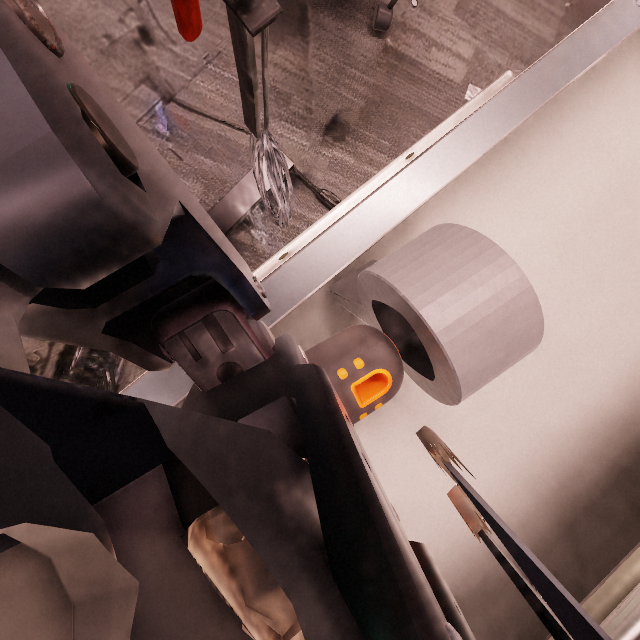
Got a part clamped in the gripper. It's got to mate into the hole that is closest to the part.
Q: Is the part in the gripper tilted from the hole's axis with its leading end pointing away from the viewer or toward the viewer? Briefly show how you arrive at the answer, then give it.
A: If it were straight, the part would be seen about 76° from end-on
It's seen about 69° from end-on
Its tail end leans 76 - 69 = 7° toward the viewer, so its leading end points away from the viewer
Answer: Away
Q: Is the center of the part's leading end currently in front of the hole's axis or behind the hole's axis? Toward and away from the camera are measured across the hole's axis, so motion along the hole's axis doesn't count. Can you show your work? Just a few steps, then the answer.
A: Leading end at [392, 346], hole at [400, 338]
Gap along the axis ≈ 3.8 mm
Pushed straight in, it lands at [400, 341]
Its miss has a component of 2.2 px away from the viewer
Scale that way ≈ 0.71 px/mm
Offset = 2.2 / 0.71 = 3.1 mm
Answer: Behind
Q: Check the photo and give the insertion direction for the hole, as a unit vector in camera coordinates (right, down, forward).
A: [0.84, -0.54, 0.10]
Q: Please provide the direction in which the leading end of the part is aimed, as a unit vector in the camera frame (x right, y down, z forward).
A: [0.85, -0.49, 0.21]
